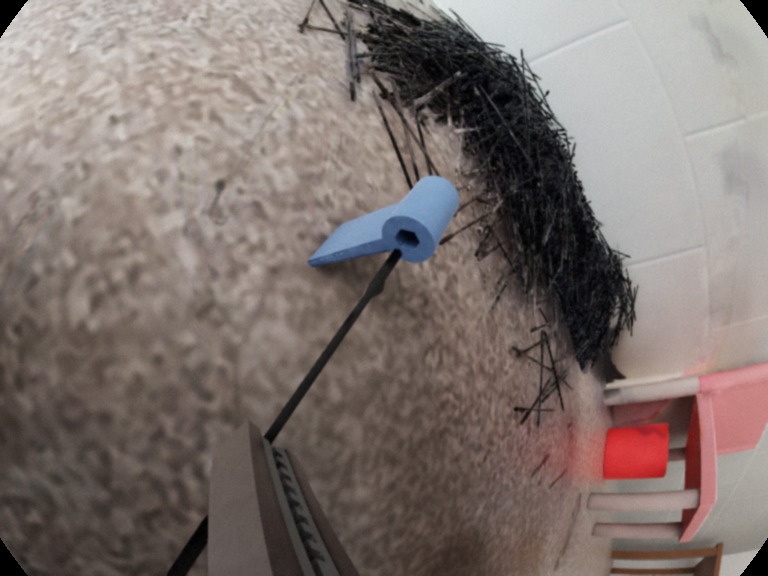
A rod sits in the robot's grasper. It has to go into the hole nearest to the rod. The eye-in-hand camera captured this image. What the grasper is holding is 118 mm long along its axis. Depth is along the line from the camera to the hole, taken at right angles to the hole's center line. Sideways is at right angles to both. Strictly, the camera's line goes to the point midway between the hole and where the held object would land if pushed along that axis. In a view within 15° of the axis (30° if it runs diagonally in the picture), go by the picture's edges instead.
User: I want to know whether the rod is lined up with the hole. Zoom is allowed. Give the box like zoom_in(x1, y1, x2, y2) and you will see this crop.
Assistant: zoom_in(330, 220, 450, 340)
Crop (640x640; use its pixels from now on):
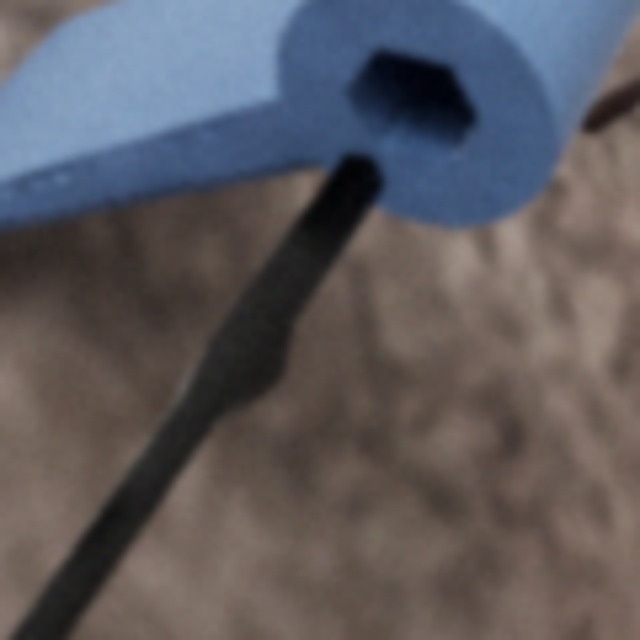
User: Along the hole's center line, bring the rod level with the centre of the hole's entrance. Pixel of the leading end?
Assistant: (383, 145)
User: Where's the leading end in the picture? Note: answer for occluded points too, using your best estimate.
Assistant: (368, 167)
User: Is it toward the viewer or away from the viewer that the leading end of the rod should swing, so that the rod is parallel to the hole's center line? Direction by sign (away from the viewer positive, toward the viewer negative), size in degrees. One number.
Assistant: -4
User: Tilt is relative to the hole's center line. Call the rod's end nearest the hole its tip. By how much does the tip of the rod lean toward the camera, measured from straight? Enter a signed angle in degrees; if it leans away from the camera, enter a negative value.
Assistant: -4°
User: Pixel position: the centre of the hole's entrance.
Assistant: (412, 108)
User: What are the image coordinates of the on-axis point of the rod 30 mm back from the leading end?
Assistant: (155, 468)
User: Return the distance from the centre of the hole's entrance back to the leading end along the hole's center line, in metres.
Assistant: 0.0025 m
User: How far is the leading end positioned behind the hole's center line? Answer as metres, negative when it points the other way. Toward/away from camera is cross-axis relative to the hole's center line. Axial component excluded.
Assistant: 0.0045
